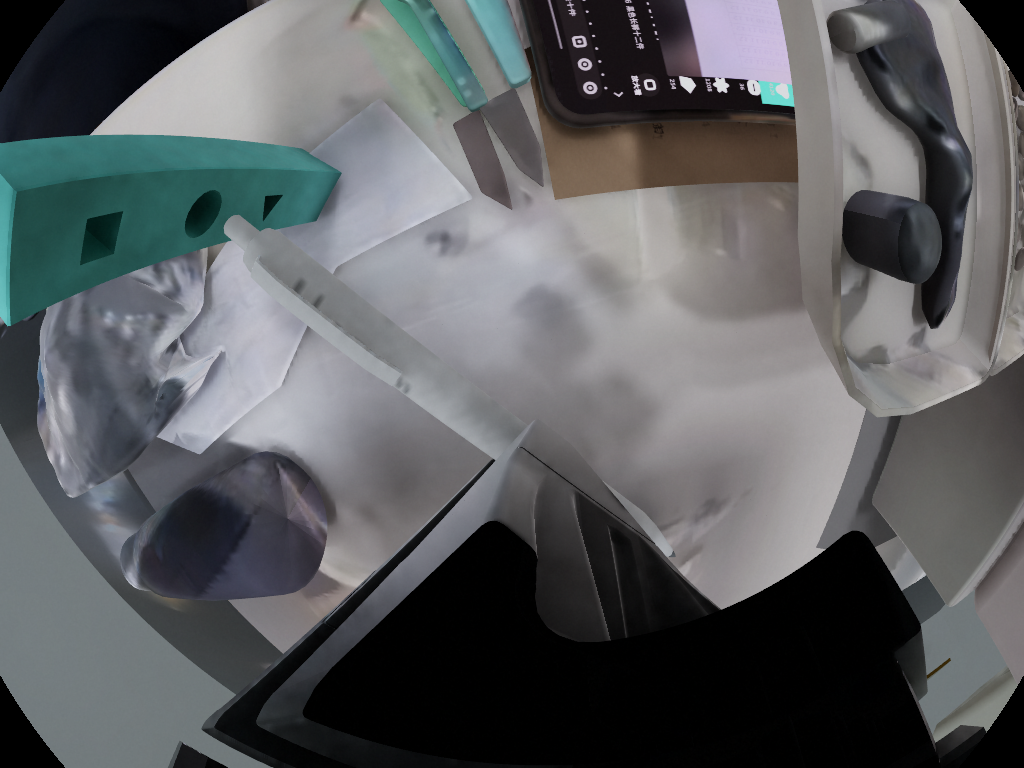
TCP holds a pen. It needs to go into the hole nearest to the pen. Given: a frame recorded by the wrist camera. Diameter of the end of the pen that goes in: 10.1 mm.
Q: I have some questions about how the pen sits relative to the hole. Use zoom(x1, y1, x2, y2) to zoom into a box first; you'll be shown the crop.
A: zoom(130, 140, 360, 370)
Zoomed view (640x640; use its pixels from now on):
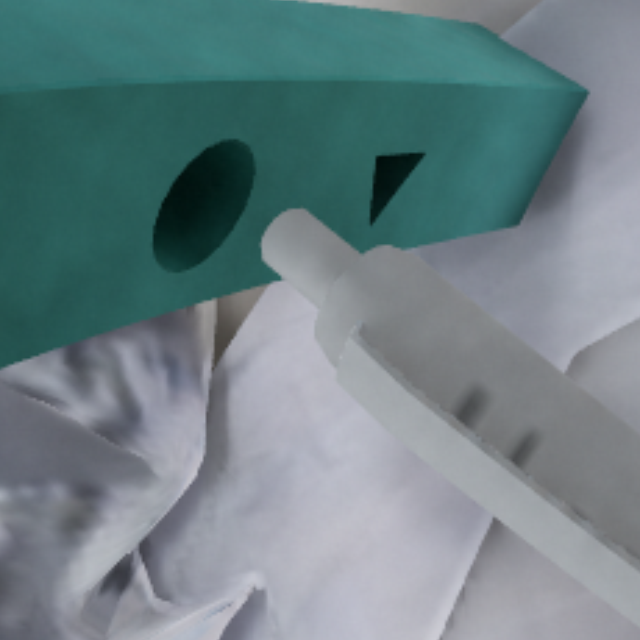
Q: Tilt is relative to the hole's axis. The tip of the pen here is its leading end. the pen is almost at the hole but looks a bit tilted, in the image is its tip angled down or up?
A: its tip is angled up.
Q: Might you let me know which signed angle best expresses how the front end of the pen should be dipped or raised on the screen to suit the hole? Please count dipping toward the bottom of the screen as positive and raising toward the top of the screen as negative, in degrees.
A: +5°
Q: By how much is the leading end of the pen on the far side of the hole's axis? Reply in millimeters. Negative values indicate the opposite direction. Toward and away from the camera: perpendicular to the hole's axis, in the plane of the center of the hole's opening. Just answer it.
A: -0.6
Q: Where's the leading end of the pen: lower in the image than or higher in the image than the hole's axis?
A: higher
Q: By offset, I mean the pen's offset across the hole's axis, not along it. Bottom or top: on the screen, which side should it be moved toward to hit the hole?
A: bottom
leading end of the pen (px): [279, 231]
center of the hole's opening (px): [204, 206]
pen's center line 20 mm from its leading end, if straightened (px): [469, 354]
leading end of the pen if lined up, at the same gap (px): [271, 250]
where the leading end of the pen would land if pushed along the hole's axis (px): [212, 187]
